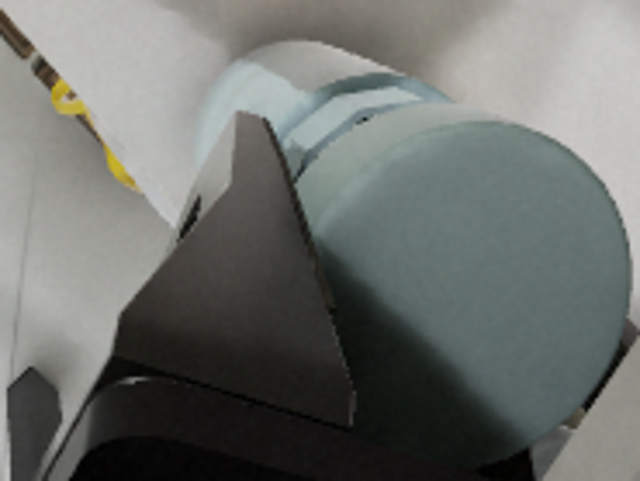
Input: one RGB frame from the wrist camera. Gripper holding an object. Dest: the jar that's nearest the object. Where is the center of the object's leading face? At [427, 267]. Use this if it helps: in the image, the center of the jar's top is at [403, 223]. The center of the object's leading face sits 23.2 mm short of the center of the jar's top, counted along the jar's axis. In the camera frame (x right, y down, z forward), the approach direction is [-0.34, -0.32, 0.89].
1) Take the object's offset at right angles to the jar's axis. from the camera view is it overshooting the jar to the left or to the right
to the left

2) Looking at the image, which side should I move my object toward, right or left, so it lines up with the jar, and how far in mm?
Right, 4.5 mm

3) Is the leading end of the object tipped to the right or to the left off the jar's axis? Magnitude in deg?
0°

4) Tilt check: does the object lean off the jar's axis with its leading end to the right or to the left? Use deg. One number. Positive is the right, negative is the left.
0
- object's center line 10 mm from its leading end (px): [455, 291]
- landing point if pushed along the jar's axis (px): [372, 223]
